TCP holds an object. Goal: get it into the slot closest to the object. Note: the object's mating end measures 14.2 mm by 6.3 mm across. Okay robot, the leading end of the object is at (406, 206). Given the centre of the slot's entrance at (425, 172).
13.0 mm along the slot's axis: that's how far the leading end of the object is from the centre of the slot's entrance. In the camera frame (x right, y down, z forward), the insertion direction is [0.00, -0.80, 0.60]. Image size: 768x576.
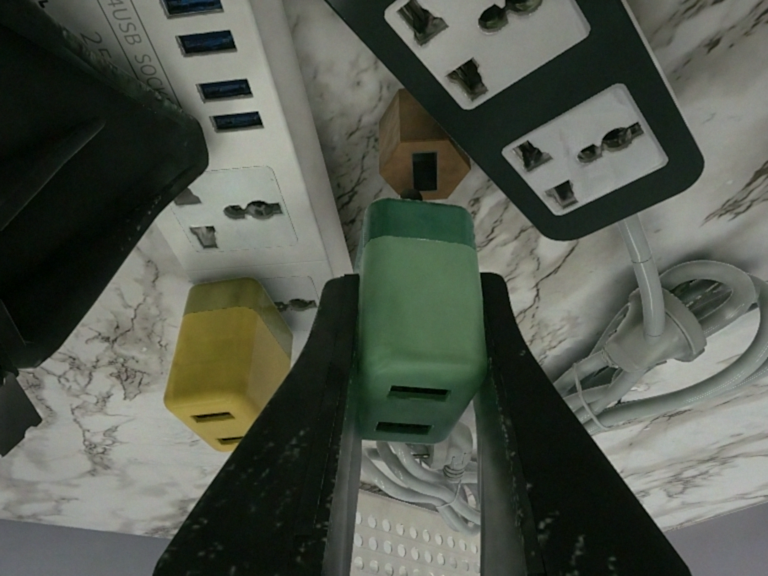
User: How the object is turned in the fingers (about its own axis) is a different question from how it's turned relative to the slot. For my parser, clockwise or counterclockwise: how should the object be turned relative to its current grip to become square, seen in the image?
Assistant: counterclockwise

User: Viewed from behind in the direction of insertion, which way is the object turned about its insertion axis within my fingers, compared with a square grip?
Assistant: Clockwise

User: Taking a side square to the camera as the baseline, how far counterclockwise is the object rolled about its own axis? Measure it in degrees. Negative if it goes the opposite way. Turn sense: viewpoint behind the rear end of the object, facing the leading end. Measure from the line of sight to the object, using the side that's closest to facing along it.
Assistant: -12

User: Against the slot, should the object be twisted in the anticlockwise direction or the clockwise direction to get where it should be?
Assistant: anticlockwise

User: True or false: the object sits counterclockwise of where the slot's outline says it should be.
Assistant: False.

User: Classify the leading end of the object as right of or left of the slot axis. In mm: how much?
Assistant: 5.8 mm left

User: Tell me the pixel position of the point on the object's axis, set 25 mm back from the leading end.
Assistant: (407, 277)

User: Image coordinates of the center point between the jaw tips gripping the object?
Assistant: (410, 320)

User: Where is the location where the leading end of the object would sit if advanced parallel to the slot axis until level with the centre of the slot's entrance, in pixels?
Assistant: (405, 174)

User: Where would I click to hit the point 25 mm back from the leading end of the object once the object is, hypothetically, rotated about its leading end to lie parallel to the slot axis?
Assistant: (408, 277)
